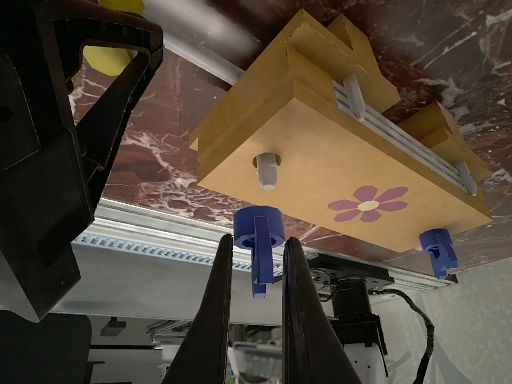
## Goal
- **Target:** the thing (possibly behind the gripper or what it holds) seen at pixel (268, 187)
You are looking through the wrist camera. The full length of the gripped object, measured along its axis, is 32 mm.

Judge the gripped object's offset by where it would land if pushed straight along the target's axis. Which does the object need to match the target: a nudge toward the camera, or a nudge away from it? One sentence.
It needs a nudge away from the camera.
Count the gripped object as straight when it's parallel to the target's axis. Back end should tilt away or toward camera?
toward
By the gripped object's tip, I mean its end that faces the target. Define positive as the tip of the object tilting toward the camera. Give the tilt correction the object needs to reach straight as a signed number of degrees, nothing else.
-3
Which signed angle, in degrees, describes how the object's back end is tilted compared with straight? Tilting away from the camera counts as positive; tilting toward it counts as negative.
+3°
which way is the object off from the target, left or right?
left
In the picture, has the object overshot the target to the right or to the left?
It has overshot to the left.
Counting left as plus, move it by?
-5.7 mm
